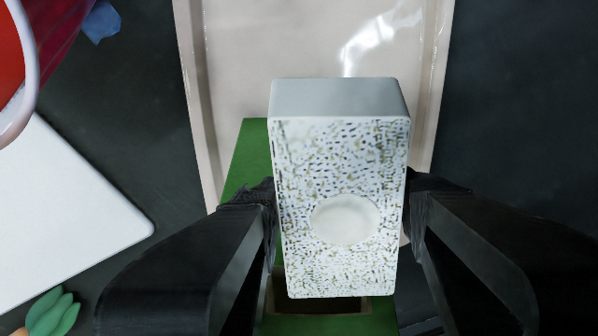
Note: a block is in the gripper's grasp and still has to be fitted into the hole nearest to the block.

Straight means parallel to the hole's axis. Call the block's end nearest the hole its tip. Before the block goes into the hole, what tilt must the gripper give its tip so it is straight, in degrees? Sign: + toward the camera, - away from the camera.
+4.1°

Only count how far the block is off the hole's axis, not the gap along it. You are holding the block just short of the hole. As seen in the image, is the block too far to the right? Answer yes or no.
Yes

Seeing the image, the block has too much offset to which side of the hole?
The right

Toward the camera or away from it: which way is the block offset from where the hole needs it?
Toward
